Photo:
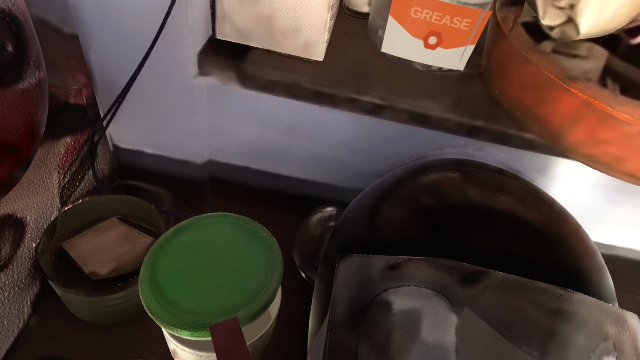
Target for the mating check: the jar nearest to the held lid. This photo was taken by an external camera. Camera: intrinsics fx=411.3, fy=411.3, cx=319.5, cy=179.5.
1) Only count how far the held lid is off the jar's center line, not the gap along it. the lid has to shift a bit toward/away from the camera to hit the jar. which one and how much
toward, 5 mm

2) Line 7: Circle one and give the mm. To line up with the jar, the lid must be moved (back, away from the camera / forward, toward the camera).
Forward, toward the camera, 5 mm

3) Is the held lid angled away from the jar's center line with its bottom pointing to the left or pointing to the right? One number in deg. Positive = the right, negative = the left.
+6

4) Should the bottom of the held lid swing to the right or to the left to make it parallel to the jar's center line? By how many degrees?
Left, 6 degrees

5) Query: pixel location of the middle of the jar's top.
x=220, y=291

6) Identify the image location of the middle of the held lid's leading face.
x=214, y=273

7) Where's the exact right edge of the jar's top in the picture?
x=281, y=285

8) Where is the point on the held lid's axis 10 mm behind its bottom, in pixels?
x=212, y=267

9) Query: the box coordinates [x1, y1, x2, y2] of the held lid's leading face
[142, 219, 282, 340]

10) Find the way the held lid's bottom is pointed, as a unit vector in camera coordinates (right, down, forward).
[-0.05, 0.69, 0.72]

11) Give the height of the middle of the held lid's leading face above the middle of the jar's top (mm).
25 mm

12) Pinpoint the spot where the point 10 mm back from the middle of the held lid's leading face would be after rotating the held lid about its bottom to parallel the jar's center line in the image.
x=213, y=267

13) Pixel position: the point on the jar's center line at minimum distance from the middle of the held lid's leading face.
x=220, y=278

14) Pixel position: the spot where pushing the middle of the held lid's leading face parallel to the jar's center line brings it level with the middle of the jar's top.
x=214, y=287
